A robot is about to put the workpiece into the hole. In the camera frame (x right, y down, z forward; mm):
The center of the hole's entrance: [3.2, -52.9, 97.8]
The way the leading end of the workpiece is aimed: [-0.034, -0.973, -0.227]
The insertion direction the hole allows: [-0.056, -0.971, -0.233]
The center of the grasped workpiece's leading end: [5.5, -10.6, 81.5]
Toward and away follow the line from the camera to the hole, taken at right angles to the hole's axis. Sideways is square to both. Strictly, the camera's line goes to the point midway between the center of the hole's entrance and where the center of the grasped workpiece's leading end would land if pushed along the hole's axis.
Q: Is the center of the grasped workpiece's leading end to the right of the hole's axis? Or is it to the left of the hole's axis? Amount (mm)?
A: right, 1.5 mm
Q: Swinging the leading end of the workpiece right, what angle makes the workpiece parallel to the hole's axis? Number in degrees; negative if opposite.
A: -1
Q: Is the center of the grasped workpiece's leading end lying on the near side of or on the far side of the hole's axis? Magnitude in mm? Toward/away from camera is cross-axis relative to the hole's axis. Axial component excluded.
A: near side, 25.7 mm
